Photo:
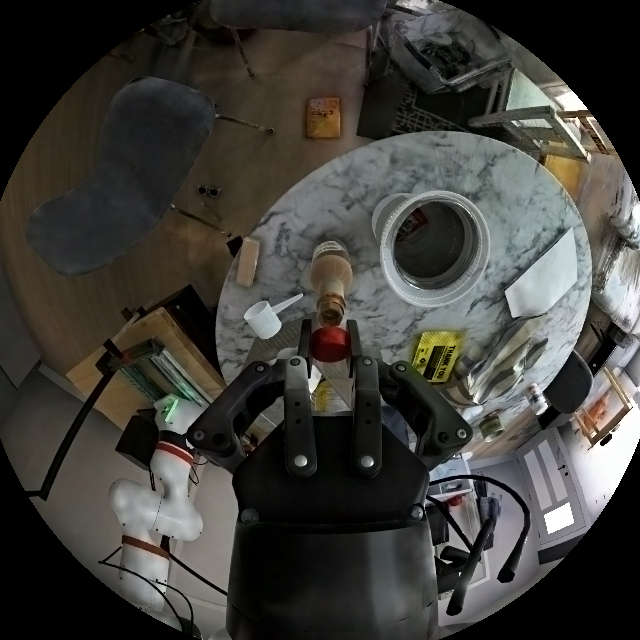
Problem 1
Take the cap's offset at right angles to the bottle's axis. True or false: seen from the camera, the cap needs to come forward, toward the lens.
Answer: False
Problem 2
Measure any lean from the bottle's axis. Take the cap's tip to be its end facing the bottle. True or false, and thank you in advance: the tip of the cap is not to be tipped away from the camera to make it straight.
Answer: False
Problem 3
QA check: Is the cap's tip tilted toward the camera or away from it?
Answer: The tip is tilted 13.2° toward the camera.
